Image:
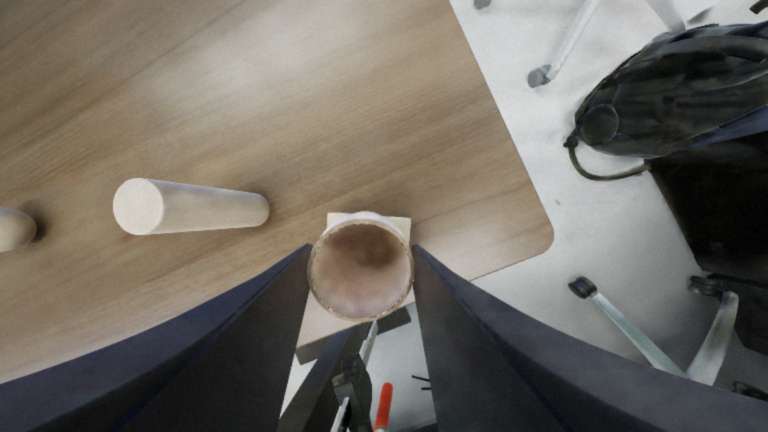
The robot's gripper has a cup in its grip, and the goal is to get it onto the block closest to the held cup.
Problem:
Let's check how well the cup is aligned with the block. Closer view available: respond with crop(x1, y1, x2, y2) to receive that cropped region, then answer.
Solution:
crop(310, 130, 470, 290)
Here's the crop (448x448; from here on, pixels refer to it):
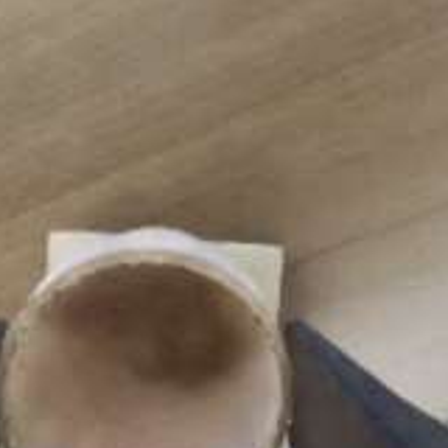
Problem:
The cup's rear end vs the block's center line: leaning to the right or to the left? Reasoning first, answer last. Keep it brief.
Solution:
Leading end at x=154, y=312
50 mm back along its center line: x=146, y=382
If it were straight, that would be at x=95, y=349
The difference has a component of 49.3 px to the right
At about 5.92 px/mm, that's 49.3 / 5.92 = 8.3 mm
Its rear end leans asin(8.3 / 50) = 10° that way, so its leading end points to the left
Final answer: Right
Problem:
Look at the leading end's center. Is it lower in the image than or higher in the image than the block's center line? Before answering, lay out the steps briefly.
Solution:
Leading end at x=154, y=312, block at x=159, y=296
Gap along the axis ≈ 9.9 mm
Pushed straight on, it lands at x=161, y=307
Its miss has a component of 11.5 px toward the bottom of the picture
Scale that way ≈ 3.9 px/mm
Offset = 11.5 / 3.9 = 2.9 mm
Final answer: Lower
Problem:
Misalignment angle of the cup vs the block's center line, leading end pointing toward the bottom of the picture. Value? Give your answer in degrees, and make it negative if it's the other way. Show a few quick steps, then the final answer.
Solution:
Leading end at x=154, y=312
50 mm back along its center line: x=146, y=382
If it were straight, that would be at x=95, y=349
The difference has a component of 34.0 px toward the bottom of the picture
At about 6.04 px/mm, that's 34.0 / 6.04 = 5.6 mm
Its rear end leans asin(5.6 / 50) = 6° that way, so its leading end points toward the top of the picture
Final answer: -6
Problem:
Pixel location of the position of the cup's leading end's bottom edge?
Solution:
x=154, y=395
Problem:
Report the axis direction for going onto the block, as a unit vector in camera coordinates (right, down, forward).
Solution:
[0.11, -0.01, 0.99]
